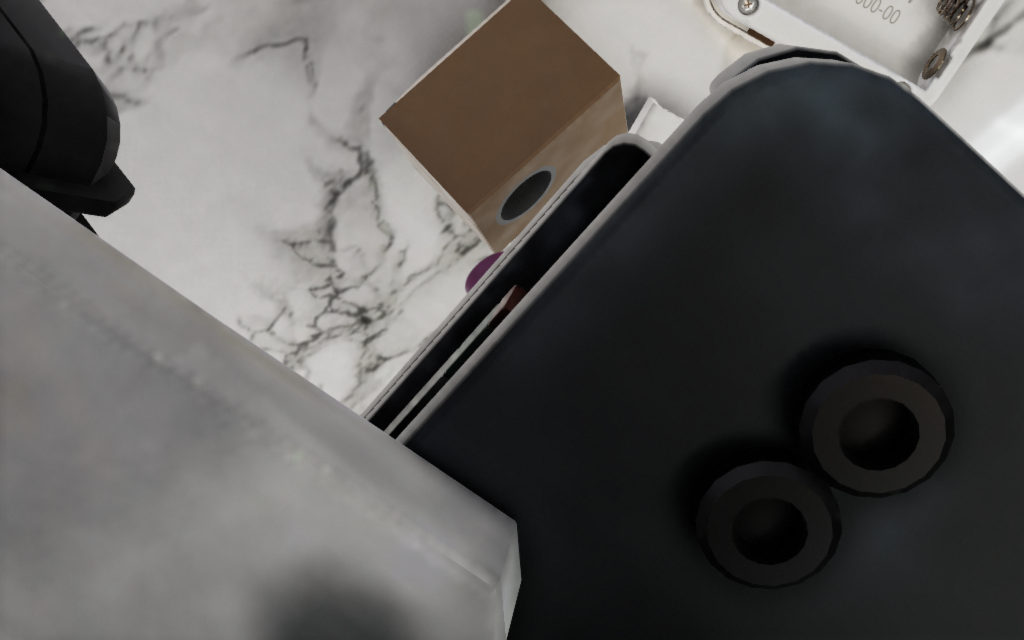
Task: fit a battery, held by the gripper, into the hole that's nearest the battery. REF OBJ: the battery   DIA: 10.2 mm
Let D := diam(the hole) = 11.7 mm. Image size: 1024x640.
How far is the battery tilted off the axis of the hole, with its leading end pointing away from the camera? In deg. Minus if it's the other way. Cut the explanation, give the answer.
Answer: 11
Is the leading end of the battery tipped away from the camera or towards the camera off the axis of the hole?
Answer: Away
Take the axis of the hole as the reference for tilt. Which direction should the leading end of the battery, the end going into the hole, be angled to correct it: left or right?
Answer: left
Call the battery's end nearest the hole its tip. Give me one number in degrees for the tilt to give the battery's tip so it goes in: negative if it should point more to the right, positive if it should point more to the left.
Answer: +2°
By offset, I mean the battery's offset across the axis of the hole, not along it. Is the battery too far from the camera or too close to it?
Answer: Too close to the camera, by 6 mm.
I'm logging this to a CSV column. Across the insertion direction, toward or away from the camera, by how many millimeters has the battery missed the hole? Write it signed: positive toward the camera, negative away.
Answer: 6
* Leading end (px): (487, 271)
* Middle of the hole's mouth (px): (526, 195)
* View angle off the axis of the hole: 69°
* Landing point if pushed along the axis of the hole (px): (459, 241)
